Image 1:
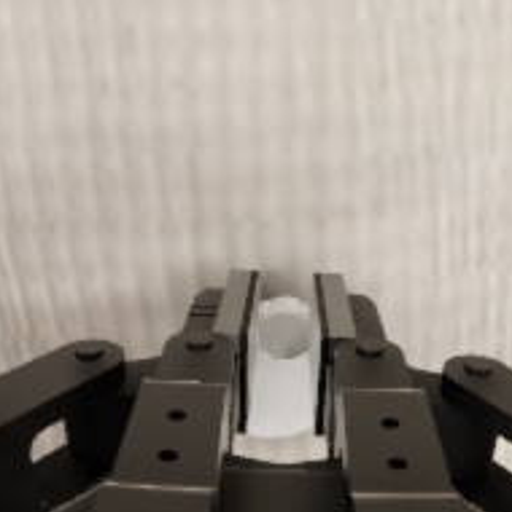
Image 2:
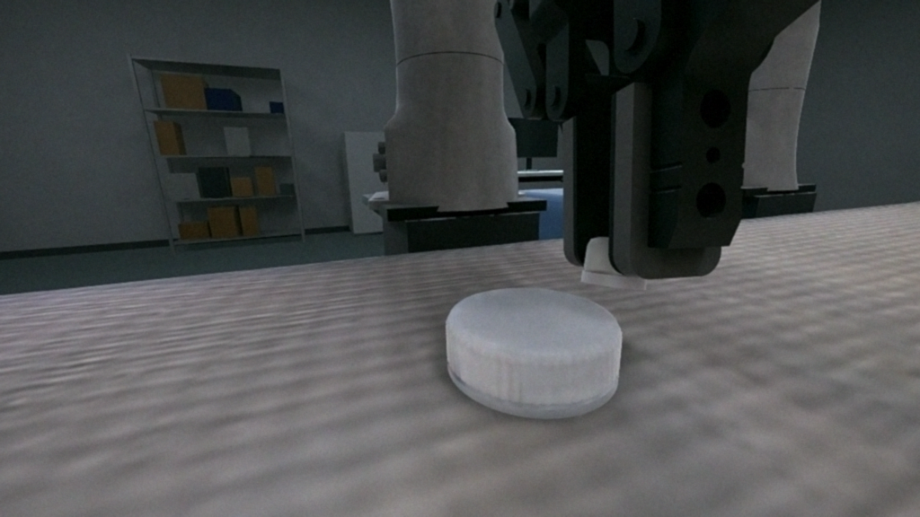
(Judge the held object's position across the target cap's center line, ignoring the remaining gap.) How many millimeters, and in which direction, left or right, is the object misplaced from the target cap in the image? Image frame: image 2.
17.4 mm, right
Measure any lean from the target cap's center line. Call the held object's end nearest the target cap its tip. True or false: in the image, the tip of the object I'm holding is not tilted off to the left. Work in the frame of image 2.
False
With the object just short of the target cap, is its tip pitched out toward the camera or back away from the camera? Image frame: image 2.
Out toward the camera
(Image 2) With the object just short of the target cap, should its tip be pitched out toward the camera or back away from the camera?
Back away from the camera
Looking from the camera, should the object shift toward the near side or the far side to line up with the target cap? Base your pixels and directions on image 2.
Near side
